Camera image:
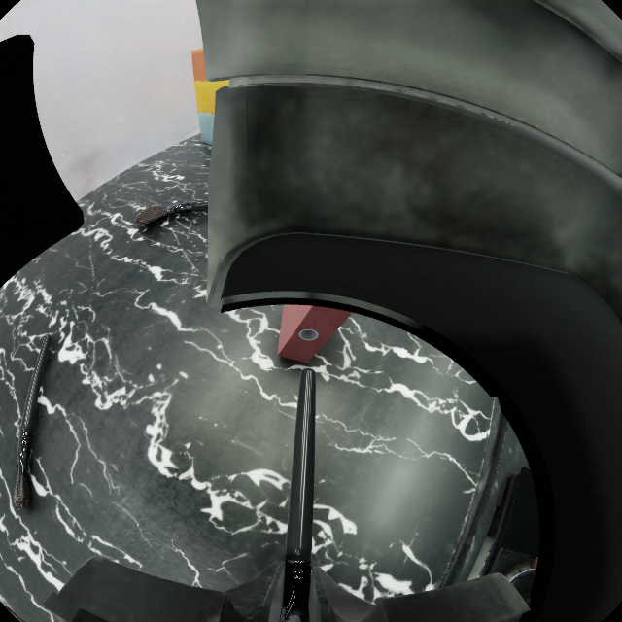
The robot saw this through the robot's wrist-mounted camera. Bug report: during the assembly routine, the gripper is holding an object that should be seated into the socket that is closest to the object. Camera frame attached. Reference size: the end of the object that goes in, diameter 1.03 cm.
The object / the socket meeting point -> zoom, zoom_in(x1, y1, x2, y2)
zoom_in(250, 280, 390, 420)
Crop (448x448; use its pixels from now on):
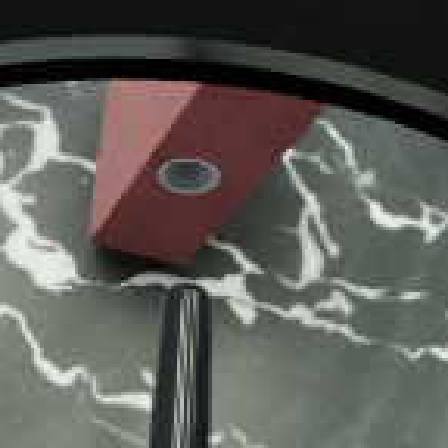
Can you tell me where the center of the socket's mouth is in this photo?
[188, 176]
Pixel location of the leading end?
[187, 285]
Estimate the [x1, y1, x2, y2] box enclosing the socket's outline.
[161, 160, 215, 191]
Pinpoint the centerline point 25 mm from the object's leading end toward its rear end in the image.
[181, 412]
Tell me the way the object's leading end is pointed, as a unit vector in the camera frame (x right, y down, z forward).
[0.04, -0.77, 0.63]
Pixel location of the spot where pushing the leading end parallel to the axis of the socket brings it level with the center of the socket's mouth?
[192, 162]
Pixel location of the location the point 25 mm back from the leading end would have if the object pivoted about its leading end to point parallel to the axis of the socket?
[182, 412]
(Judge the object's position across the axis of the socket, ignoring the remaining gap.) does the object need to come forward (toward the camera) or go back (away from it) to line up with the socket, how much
back, 5.0 mm
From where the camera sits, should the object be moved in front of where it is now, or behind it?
behind
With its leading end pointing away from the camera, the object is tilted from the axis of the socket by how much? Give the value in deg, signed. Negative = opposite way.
0
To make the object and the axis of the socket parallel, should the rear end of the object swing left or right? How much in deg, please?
0°
